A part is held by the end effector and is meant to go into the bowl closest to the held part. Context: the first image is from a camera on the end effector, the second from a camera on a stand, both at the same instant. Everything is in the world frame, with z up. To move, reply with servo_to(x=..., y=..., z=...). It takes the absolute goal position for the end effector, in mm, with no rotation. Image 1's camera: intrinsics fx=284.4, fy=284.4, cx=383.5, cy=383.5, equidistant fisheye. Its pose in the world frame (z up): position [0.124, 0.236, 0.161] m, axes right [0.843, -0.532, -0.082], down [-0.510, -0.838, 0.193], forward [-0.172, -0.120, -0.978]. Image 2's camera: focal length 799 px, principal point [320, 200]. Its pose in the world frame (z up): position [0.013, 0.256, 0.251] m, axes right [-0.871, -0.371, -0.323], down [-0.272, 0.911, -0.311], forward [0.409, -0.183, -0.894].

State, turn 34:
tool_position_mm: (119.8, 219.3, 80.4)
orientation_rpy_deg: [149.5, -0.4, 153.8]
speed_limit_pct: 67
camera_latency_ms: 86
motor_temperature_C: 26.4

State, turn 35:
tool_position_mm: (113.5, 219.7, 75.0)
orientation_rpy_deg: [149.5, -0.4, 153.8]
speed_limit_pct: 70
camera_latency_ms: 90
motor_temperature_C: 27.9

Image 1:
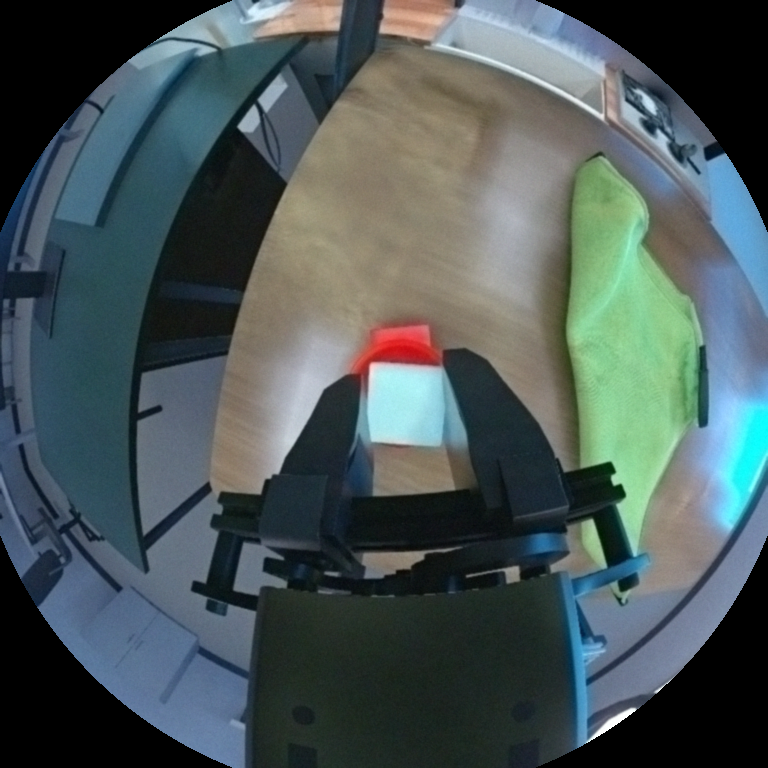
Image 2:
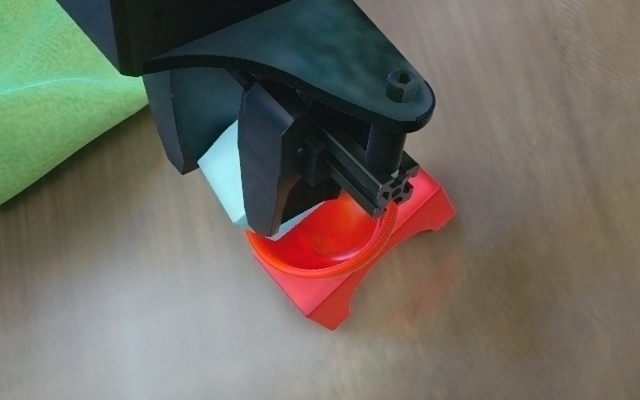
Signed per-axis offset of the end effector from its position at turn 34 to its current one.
(-6.3, 0.4, -5.4)
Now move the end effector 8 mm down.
servo_to(x=113.5, y=219.7, z=67.0)
